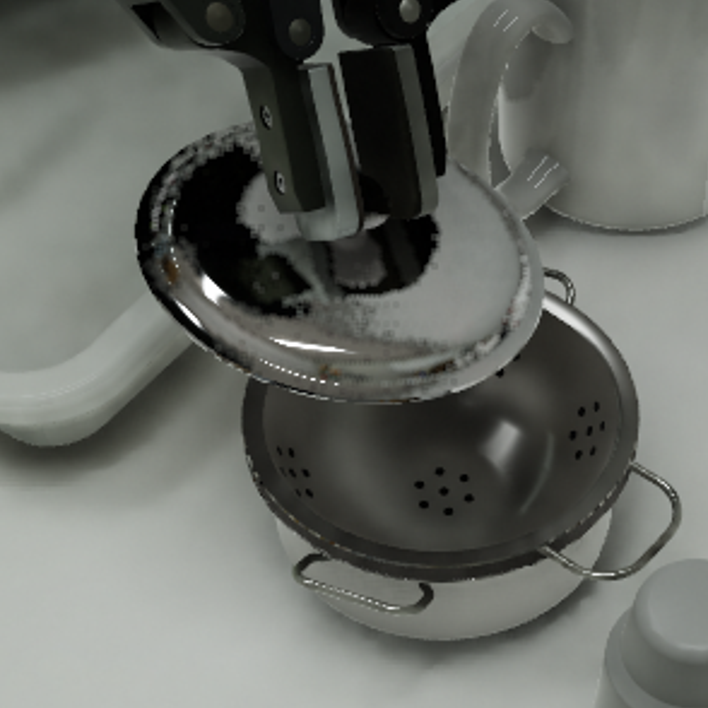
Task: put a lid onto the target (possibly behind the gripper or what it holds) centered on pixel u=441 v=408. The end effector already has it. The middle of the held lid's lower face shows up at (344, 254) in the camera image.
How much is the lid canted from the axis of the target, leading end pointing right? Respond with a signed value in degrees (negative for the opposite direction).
-12
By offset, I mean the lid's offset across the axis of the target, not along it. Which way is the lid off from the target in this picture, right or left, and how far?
Left, 21.4 mm
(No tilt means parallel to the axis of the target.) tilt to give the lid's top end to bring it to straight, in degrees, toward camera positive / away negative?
+2°
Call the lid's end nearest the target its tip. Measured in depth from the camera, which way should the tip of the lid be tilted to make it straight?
Away from the camera
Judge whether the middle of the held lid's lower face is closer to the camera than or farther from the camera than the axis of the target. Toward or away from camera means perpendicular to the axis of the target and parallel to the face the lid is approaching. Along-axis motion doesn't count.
farther
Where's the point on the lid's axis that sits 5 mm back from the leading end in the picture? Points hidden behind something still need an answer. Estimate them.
(347, 238)
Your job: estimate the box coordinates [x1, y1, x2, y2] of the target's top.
[240, 266, 638, 566]
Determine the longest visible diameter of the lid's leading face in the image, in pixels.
416
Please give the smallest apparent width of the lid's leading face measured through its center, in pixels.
273
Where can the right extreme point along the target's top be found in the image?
(639, 398)
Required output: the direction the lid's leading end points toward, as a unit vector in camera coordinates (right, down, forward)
[-0.24, 0.60, 0.77]
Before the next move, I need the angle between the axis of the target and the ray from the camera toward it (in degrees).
42
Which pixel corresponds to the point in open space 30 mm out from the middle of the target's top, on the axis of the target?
(438, 324)
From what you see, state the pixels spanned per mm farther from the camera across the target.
3.0
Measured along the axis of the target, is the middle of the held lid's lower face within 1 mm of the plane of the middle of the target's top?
no
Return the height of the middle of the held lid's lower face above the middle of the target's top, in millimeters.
41.8
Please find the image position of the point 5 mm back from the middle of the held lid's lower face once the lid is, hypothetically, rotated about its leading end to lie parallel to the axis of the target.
(342, 239)
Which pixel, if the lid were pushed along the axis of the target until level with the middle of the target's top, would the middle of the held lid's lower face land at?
(354, 375)
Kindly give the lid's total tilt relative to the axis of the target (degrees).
12
